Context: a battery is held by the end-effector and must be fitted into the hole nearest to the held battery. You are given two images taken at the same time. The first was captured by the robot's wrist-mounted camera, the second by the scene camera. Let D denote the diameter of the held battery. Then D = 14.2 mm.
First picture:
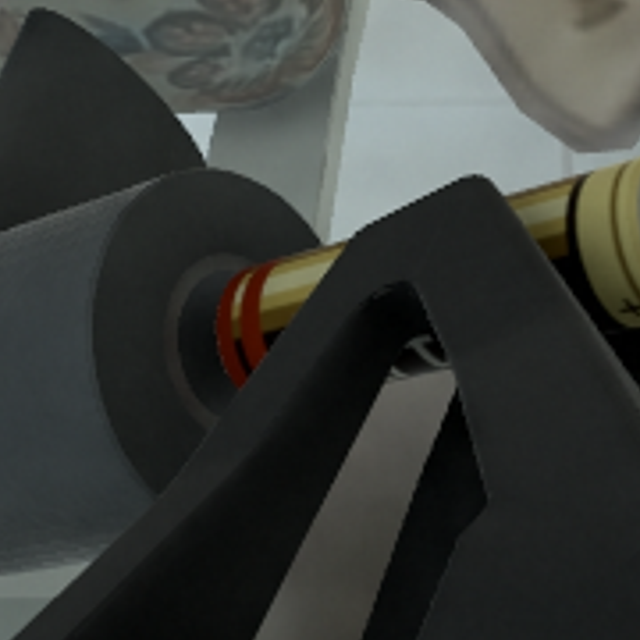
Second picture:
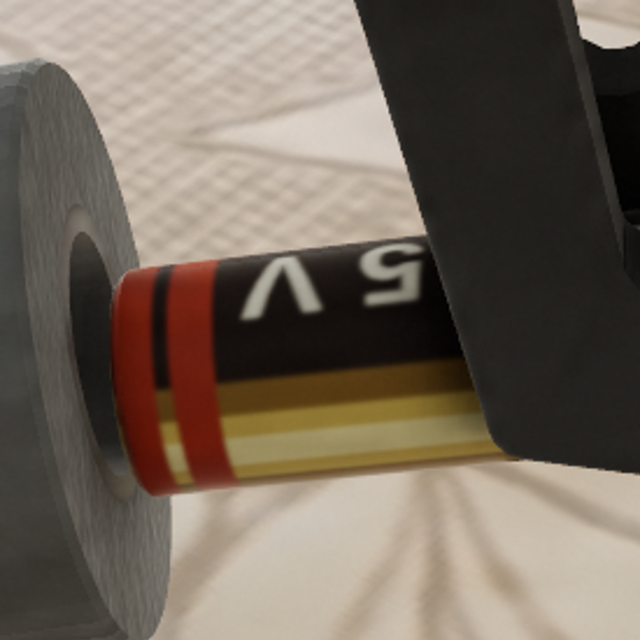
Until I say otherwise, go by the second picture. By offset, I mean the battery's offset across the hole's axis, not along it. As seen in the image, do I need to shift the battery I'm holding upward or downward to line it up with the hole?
upward
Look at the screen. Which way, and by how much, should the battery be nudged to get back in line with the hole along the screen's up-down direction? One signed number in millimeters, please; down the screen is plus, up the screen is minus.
-2.1 mm
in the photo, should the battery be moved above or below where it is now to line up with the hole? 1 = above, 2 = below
1
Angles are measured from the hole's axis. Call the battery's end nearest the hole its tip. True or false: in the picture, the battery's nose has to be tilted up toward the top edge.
False
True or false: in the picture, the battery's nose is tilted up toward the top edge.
True
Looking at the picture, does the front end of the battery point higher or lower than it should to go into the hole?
higher
